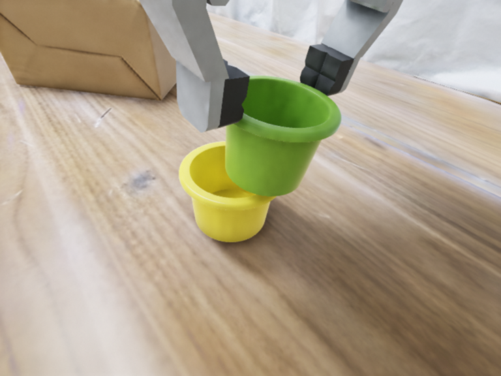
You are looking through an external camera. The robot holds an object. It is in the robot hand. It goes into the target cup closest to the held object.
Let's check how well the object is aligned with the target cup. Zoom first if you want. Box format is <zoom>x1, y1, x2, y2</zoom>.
<zoom>170, 50, 420, 300</zoom>
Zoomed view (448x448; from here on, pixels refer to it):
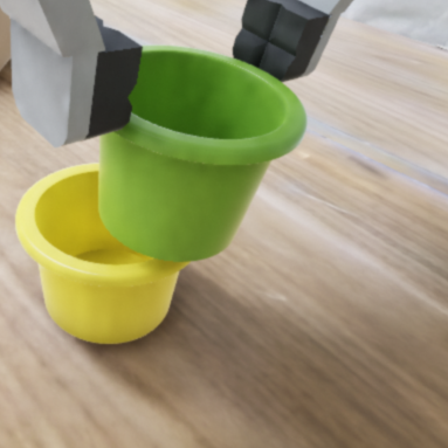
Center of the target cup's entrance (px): (112, 210)
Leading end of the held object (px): (168, 212)
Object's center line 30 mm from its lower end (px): (191, 114)
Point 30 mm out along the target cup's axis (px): (118, 113)
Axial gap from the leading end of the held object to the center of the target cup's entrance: 4.1 mm
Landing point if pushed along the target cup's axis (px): (166, 223)
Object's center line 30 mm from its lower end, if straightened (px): (184, 111)

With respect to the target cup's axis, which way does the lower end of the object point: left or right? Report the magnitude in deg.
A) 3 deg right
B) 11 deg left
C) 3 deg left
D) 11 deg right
C

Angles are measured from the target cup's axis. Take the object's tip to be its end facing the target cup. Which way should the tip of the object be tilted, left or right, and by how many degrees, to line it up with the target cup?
Right, 3 degrees

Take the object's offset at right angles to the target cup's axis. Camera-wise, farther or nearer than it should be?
Nearer

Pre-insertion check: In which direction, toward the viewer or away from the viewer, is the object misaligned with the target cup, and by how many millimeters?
Toward the viewer, 3.4 mm

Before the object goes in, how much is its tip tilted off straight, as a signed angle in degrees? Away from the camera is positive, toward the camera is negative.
+3°

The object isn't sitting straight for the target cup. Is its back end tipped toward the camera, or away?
Toward
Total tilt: 4 deg
